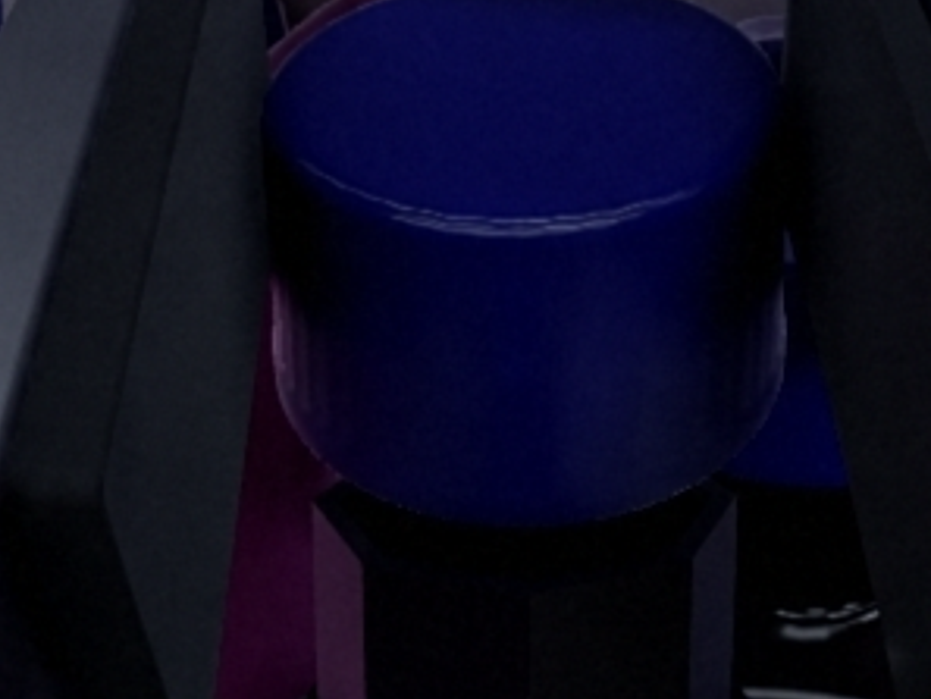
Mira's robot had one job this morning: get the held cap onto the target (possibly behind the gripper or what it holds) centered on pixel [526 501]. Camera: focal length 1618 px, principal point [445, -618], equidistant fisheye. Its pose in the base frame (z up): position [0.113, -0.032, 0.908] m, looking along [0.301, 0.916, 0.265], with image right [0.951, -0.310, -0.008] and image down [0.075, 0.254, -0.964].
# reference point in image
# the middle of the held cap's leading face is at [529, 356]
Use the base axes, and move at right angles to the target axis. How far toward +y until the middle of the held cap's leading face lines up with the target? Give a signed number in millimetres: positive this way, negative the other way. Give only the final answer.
-3.9
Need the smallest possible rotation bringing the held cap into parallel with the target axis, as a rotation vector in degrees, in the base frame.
[-20, 8, 0]
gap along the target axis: 7.6 mm
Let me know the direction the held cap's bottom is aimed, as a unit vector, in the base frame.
[0.14, 0.34, -0.93]
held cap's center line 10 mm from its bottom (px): [526, 220]
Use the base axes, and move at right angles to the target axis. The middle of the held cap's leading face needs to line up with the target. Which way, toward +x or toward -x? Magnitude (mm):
1.7 mm -x
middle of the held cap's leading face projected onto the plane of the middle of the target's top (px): [529, 473]
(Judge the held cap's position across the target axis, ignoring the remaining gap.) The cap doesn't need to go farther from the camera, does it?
No, it doesn't.
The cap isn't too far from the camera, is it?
Yes, it is.
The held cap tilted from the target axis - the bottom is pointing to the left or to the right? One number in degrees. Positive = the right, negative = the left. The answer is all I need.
1
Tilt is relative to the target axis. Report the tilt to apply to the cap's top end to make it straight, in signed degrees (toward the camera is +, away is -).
-21°
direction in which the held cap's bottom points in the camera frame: [0.04, 0.99, 0.10]
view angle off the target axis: 66°
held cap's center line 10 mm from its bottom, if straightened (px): [529, 193]
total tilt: 21°
